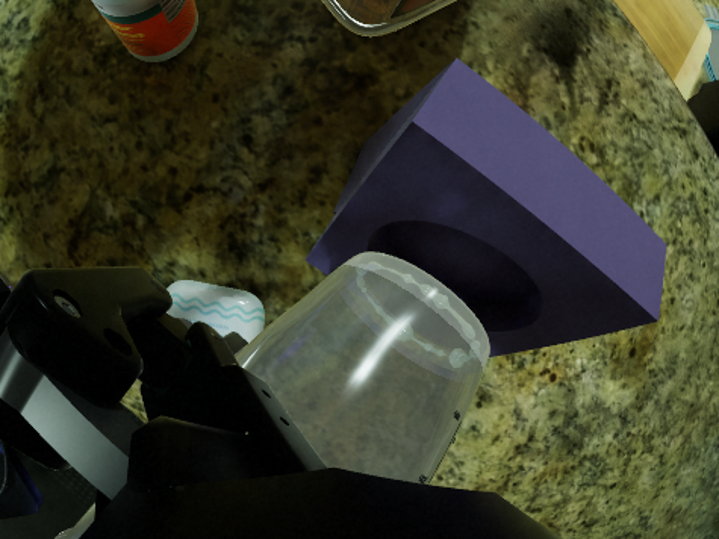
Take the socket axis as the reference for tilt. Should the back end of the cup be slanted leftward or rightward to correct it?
It should be slanted rightward.
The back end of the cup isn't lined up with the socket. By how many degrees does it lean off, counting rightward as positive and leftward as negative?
-10.6°
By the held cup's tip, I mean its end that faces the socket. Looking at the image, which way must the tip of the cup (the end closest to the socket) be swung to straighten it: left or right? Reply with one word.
left
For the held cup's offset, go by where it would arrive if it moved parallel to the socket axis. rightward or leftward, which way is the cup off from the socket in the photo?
leftward
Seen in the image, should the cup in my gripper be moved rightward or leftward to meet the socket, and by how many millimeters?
Rightward, 6.8 mm
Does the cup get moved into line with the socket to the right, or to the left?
right
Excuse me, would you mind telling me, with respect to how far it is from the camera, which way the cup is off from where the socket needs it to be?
Too far from the camera
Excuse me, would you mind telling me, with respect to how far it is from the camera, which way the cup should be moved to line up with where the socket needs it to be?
Nearer the camera
